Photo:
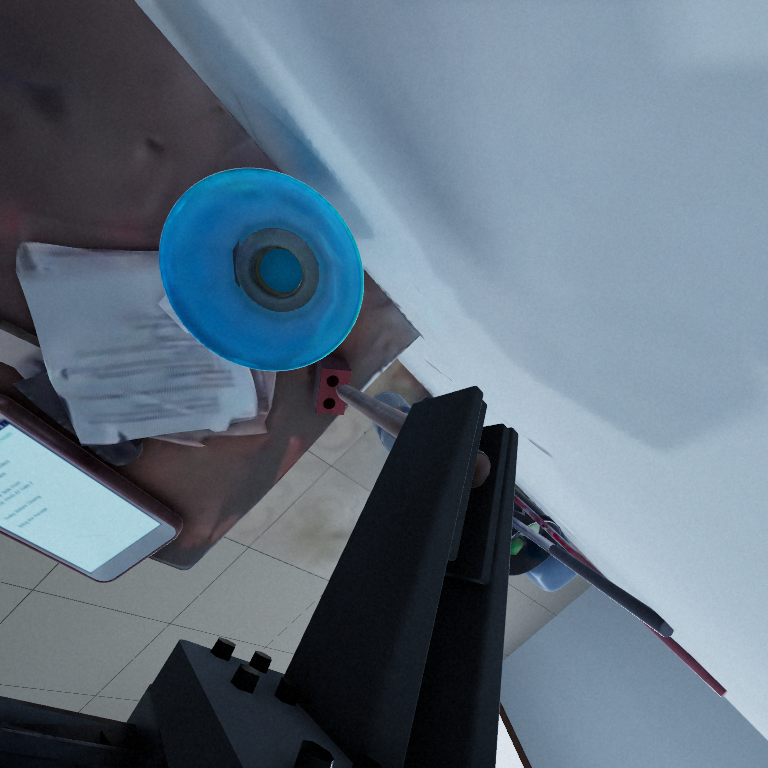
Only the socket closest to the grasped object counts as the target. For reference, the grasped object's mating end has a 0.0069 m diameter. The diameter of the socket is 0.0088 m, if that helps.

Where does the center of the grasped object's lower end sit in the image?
[336, 387]
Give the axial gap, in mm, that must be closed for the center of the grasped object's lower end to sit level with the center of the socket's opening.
8.9 mm
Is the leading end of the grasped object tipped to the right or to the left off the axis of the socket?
left
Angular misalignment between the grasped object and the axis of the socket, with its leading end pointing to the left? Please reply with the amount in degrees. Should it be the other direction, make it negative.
10.4
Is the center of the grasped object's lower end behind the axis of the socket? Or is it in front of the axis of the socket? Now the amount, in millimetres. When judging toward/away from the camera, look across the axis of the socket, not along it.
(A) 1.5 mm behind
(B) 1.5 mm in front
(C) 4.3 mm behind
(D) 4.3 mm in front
A
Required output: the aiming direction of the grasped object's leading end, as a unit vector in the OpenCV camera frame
[-0.39, -0.14, 0.91]
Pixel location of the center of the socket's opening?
[332, 381]
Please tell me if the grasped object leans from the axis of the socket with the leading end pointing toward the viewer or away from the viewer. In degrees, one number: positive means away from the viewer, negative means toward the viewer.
11.3
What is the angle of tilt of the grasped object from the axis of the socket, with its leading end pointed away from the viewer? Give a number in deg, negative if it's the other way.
11.3
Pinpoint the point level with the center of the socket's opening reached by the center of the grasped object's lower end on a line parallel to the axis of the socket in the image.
[335, 382]
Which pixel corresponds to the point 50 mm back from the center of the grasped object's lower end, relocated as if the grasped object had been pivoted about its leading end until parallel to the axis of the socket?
[350, 423]
